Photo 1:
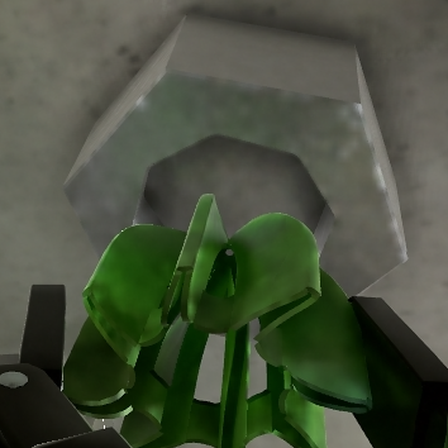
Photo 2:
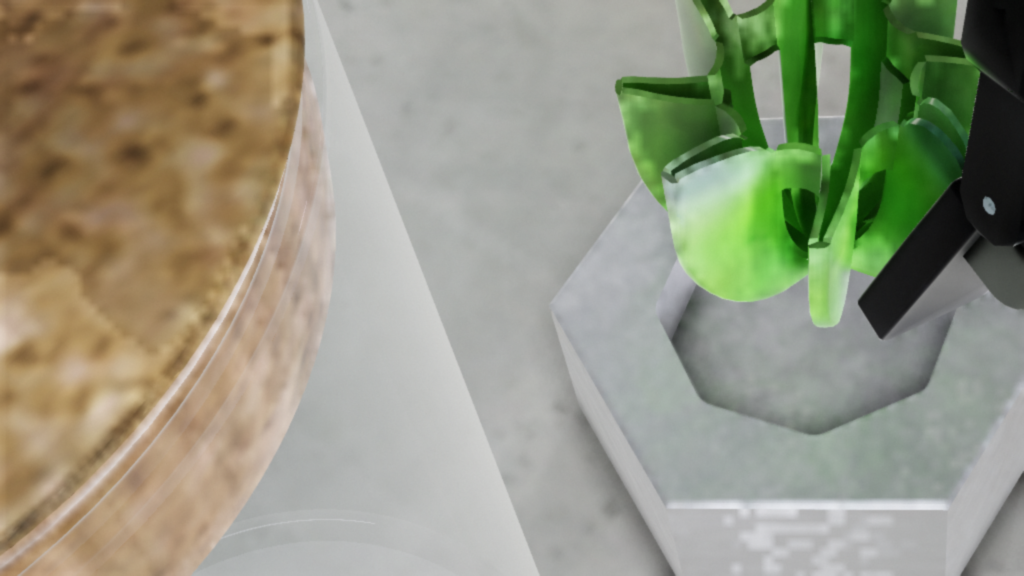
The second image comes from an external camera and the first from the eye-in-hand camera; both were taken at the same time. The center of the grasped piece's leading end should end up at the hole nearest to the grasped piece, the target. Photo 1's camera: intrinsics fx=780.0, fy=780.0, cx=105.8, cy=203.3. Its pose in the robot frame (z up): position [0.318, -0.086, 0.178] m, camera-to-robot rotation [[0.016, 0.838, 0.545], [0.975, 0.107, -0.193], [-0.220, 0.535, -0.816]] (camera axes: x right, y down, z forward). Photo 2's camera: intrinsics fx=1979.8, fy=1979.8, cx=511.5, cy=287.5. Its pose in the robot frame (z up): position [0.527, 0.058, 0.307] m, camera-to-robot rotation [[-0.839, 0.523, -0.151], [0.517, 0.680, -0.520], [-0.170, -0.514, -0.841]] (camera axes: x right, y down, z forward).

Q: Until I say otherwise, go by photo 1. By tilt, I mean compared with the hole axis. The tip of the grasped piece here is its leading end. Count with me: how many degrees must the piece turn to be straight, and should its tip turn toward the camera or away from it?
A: 2 degrees, toward the camera.
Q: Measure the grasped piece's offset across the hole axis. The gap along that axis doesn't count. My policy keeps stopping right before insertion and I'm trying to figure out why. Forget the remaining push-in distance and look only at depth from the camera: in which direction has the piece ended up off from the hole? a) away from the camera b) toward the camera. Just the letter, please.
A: b
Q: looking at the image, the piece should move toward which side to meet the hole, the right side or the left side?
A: the left side
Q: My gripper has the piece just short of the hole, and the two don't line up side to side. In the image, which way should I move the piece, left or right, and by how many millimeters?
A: Left, 1.0 mm
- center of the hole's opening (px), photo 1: [229, 223]
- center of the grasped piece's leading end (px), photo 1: [229, 252]
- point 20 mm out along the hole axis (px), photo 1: [222, 270]
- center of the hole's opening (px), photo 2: [807, 299]
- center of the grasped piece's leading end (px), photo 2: [818, 248]
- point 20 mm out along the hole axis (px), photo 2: [801, 238]
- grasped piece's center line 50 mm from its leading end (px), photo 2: [815, 57]
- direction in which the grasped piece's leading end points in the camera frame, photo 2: [0.14, 0.54, 0.83]
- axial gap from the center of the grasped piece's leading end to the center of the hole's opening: 15.8 mm
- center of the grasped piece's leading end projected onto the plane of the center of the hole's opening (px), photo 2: [822, 297]
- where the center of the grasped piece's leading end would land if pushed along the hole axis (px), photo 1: [235, 216]
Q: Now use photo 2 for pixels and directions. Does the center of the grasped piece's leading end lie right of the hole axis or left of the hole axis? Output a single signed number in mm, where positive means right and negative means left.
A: 2.6
